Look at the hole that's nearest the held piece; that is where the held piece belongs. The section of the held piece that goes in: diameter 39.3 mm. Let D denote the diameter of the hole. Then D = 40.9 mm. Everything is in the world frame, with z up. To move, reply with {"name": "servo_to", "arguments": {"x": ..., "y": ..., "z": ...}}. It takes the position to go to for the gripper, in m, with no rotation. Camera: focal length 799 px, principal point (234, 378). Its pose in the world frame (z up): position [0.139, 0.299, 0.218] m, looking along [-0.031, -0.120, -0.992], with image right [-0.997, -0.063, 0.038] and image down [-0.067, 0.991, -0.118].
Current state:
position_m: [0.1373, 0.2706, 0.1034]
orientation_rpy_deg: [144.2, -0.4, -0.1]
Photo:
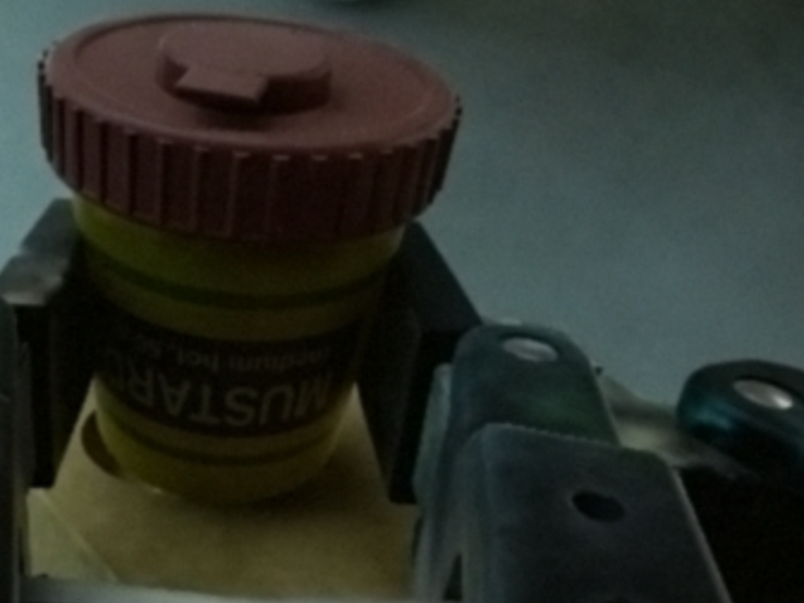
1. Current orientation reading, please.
[144.2, -0.4, -0.1]
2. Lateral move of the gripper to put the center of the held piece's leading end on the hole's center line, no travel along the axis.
{"name": "servo_to", "arguments": {"x": 0.1394, "y": 0.2673, "z": 0.0978}}
